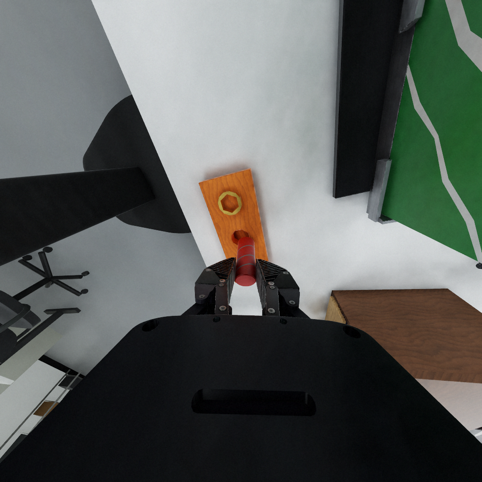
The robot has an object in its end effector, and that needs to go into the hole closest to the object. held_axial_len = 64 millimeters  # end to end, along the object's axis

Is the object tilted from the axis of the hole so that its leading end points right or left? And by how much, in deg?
5 degrees left

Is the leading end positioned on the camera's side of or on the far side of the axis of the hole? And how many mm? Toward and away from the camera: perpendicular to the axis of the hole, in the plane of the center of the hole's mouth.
3.3 mm to the far side

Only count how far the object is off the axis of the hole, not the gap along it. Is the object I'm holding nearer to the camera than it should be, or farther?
It's farther than it should be.

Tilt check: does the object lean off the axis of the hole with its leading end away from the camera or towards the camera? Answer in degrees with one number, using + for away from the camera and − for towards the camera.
-10

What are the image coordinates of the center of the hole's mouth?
[240, 238]

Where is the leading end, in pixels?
[246, 242]

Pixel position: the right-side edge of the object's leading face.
[254, 243]

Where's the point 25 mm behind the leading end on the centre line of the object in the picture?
[245, 255]

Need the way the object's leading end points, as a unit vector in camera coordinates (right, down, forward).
[0.04, -0.66, 0.75]

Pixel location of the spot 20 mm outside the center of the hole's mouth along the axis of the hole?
[238, 245]

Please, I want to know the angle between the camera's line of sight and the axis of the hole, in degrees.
31

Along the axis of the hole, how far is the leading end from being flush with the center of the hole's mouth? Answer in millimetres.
Hard to tell at this size: about 0 to 22 mm. A closer look would settle it.

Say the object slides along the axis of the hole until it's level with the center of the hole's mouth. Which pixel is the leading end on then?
[246, 241]
